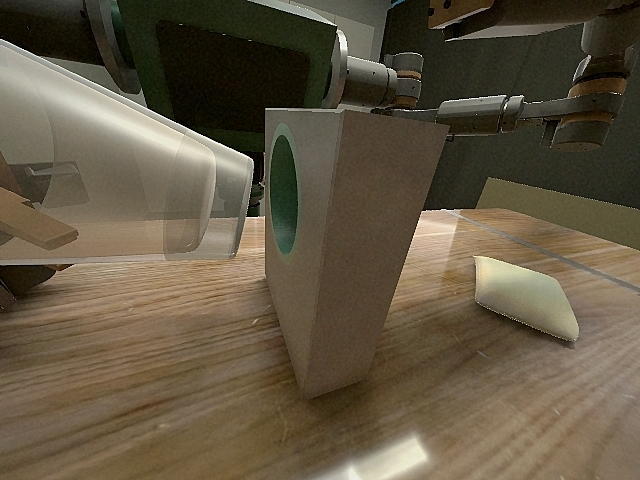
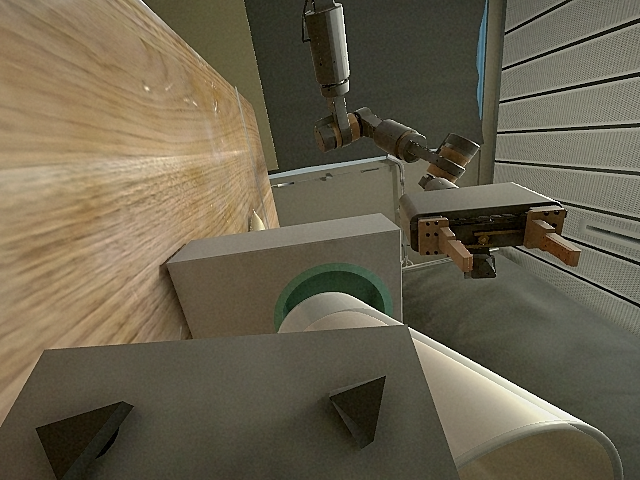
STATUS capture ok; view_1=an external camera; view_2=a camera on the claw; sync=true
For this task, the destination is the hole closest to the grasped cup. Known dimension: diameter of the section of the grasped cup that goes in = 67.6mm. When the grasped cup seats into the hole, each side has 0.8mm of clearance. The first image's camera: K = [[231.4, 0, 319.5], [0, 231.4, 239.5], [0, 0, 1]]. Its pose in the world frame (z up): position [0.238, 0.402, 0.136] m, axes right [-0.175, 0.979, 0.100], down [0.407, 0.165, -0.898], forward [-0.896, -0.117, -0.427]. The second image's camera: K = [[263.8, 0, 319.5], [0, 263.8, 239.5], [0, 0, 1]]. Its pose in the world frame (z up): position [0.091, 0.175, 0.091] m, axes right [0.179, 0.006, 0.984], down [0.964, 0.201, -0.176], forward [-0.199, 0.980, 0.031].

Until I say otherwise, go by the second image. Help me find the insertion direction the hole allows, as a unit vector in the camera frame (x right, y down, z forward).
[-0.09, -0.34, 0.94]

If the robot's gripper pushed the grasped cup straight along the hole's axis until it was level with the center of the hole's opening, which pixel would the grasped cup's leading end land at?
[321, 315]

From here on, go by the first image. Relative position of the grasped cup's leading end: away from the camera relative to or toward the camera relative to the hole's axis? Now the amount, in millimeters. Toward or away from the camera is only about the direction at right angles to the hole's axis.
Away, 5.2 mm

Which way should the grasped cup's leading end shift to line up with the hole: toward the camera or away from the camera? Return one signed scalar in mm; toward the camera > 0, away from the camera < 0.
5.2

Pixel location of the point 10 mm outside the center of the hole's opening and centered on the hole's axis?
[263, 197]

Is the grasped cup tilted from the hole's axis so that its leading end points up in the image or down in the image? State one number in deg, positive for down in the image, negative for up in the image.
14.1

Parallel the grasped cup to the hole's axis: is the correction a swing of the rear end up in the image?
No

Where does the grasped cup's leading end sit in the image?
[243, 209]

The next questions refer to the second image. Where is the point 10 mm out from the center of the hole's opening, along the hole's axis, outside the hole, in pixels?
[336, 326]

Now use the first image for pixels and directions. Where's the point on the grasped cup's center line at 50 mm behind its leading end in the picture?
[141, 188]

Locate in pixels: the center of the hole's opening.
[280, 197]

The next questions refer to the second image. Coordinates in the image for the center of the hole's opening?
[334, 317]

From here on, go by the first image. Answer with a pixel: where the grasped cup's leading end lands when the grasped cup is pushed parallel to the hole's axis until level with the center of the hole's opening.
[279, 209]

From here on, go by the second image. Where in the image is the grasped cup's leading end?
[325, 338]

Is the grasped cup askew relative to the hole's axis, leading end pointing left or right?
Left

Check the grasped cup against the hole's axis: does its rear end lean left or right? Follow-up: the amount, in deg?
Right, 13.2°
